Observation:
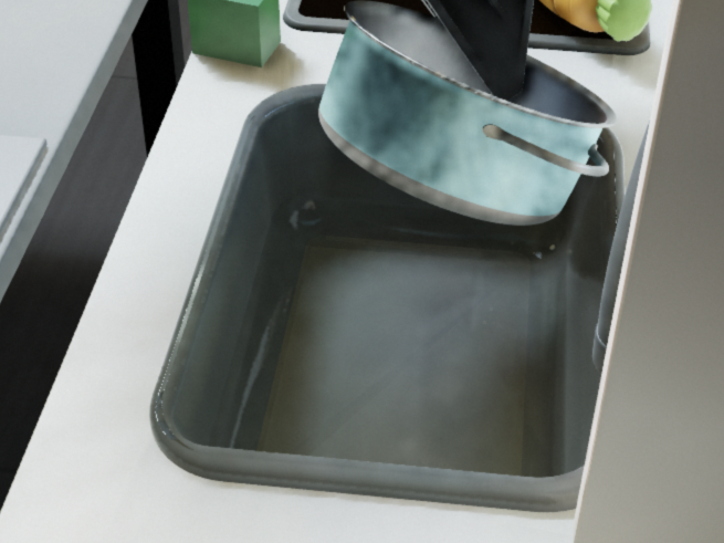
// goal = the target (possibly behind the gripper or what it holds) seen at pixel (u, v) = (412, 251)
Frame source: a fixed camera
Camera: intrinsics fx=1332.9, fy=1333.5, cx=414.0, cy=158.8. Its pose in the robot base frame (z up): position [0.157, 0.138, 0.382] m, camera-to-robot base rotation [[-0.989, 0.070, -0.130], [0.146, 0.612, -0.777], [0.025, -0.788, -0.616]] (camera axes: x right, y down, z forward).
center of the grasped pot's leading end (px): [433, 173]
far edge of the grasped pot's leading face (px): [421, 138]
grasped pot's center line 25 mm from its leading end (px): [456, 120]
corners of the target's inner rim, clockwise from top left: [266, 84], [607, 110], [618, 486], [149, 442]
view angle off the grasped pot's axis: 74 deg
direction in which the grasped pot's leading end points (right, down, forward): [-0.38, 0.89, 0.27]
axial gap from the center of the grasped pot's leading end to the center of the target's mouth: 23.5 mm
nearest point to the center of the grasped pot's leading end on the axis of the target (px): [414, 208]
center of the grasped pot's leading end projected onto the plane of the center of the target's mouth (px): [431, 215]

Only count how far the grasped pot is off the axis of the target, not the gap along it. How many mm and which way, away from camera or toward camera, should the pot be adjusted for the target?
24.0 mm toward the camera.

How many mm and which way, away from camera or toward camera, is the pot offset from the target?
24.0 mm away from the camera.

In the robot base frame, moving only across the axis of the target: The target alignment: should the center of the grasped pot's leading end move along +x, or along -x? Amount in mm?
+x, 11.7 mm

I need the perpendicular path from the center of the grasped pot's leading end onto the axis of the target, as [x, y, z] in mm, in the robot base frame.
[11.7, 22.2, 0.0]

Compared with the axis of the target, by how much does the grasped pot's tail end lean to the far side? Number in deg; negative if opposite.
+22

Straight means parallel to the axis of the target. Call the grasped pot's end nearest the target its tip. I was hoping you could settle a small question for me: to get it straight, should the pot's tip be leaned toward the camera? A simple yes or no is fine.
No

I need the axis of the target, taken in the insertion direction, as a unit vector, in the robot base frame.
[0.00, 0.00, -1.00]

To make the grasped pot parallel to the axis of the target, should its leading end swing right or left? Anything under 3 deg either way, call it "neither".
right

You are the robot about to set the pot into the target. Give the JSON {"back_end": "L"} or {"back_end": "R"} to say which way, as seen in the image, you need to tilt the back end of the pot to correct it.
{"back_end": "L"}
